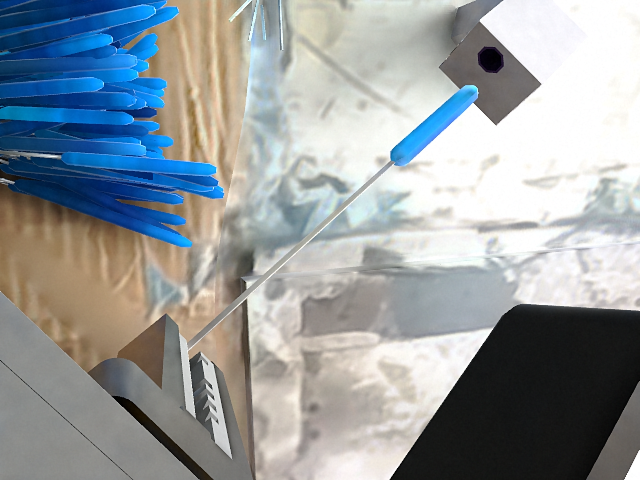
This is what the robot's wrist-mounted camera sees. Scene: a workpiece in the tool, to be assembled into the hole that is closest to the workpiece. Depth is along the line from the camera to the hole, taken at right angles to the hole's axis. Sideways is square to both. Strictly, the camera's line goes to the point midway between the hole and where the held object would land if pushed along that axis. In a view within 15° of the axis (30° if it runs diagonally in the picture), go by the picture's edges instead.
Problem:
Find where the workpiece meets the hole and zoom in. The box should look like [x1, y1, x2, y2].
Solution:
[410, 0, 580, 170]
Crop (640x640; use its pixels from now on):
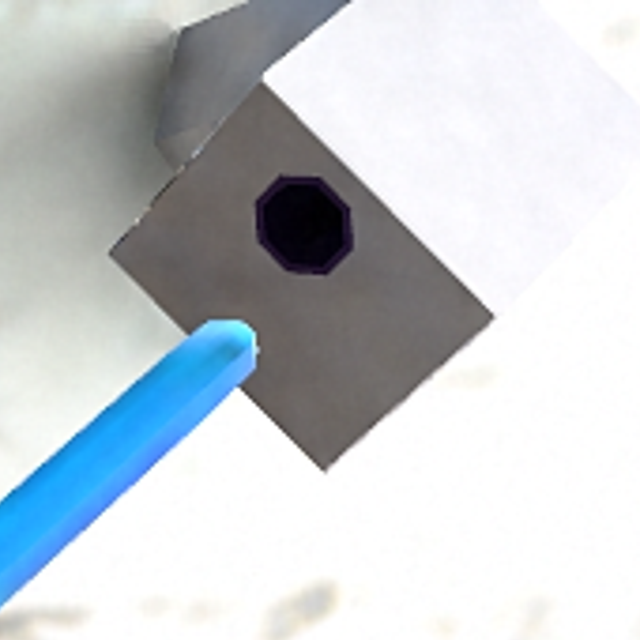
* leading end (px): (239, 338)
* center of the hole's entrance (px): (303, 225)
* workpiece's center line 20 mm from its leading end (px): (114, 451)
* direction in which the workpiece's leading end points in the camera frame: [0.61, -0.56, 0.56]
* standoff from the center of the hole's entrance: 31.2 mm
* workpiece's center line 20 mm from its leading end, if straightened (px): (115, 454)
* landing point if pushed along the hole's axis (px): (407, 181)
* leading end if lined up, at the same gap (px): (134, 379)
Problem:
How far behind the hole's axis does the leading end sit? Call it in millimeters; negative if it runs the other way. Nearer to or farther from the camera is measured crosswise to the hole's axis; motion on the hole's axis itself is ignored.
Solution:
-10.8
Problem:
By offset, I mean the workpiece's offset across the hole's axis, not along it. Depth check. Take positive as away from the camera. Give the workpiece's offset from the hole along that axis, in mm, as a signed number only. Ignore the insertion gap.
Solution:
-10.8
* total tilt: 1°
